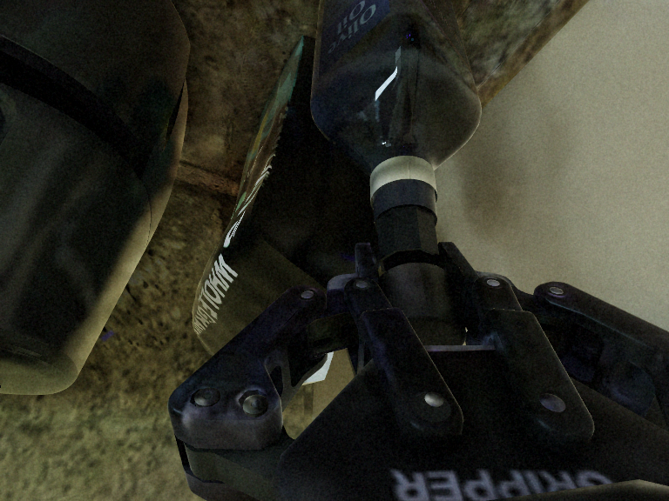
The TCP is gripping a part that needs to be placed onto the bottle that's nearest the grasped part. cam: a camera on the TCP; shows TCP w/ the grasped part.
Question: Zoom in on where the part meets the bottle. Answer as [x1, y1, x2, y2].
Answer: [290, 210, 480, 400]
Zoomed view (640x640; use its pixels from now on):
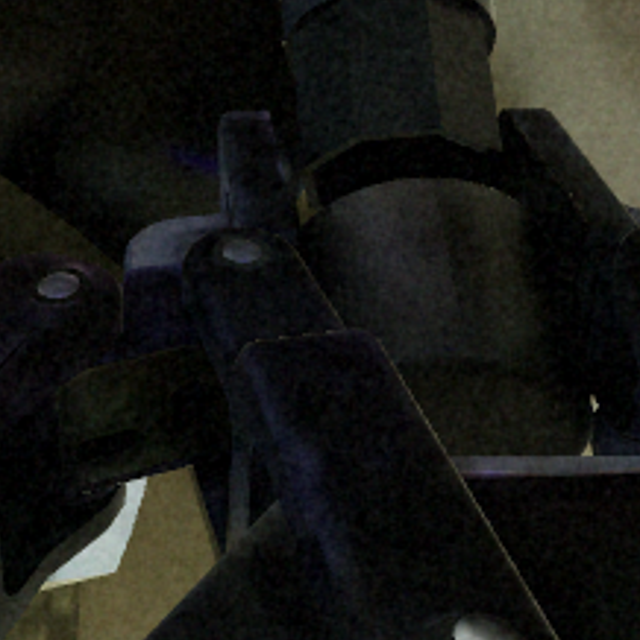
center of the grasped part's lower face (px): x=410, y=267
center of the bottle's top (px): x=402, y=181
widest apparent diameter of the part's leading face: 267 px
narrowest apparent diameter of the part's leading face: 167 px
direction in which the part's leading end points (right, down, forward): [0.01, -0.69, 0.72]
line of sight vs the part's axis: 51°
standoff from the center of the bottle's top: 12.6 mm
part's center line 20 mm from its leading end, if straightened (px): x=426, y=425
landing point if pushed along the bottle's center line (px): x=402, y=177
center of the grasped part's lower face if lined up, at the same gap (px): x=410, y=270
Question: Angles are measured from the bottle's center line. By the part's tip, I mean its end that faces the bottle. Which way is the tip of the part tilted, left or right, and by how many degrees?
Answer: Left, 4 degrees
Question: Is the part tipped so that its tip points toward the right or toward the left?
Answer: Its tip points toward the left.
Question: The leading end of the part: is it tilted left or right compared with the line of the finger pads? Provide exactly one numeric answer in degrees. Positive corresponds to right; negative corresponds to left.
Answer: 1
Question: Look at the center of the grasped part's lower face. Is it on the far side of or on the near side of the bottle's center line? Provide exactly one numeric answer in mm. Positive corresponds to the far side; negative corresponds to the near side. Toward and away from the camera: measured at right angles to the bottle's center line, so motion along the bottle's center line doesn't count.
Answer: -1.0
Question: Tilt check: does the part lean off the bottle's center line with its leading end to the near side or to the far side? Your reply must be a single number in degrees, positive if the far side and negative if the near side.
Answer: 15
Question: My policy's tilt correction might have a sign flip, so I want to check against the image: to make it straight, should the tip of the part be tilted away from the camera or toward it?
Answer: The tip should be tilted toward the camera.
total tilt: 15°
